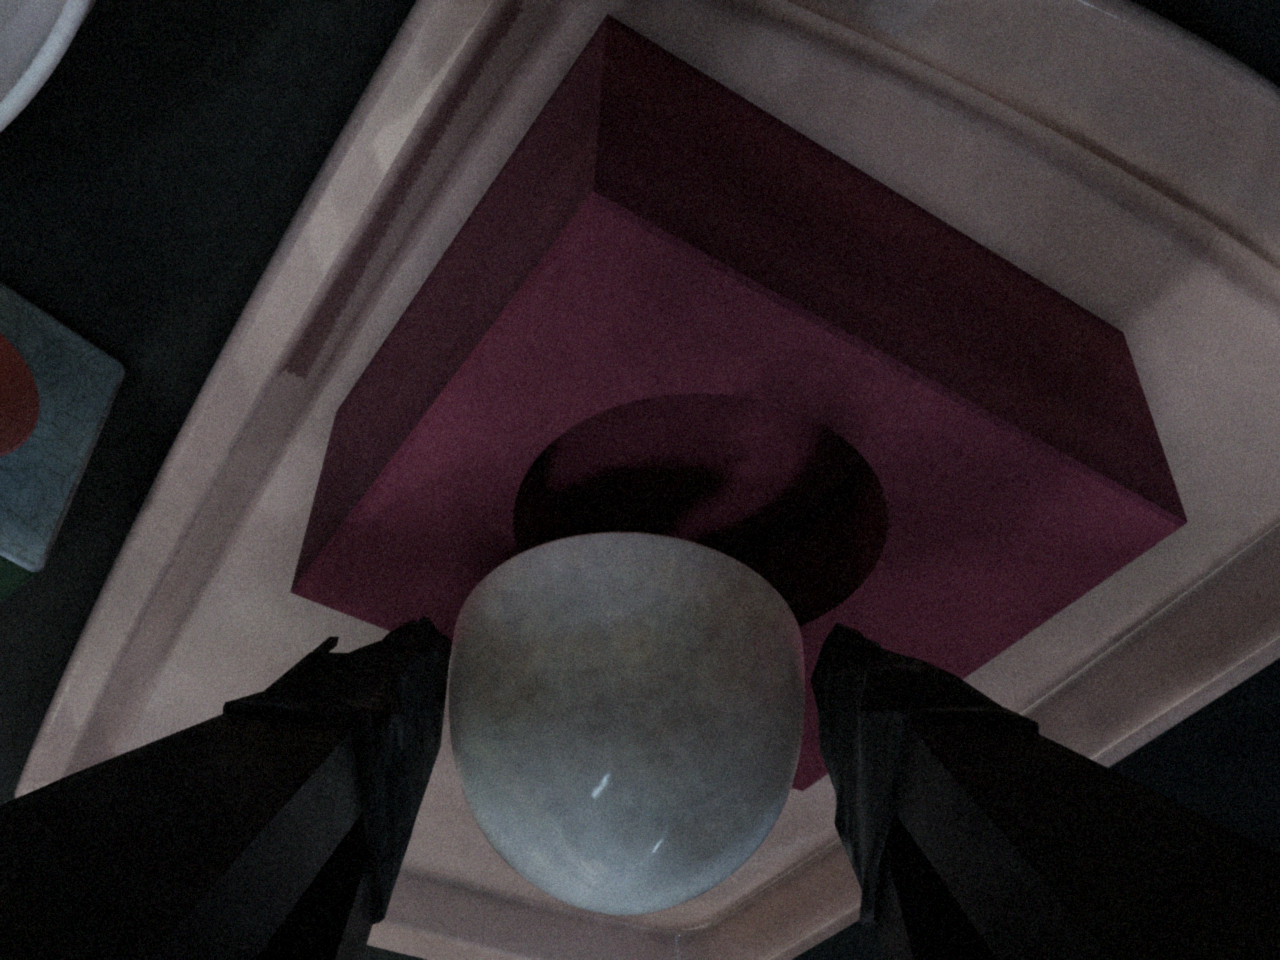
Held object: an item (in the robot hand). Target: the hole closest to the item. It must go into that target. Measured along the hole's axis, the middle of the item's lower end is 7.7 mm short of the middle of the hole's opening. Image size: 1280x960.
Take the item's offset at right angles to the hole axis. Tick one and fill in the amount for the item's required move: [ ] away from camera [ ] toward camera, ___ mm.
Toward camera, 10.3 mm
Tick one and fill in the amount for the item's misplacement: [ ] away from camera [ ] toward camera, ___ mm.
Away from camera, 10.3 mm
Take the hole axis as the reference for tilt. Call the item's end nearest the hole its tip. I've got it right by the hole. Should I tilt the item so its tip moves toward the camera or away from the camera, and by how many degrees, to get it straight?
Tip toward the camera, 2°
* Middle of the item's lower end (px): (626, 645)
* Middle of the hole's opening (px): (698, 532)
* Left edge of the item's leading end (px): (452, 642)
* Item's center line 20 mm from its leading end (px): (621, 800)
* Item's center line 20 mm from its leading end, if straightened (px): (621, 805)
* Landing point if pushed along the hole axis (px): (628, 591)
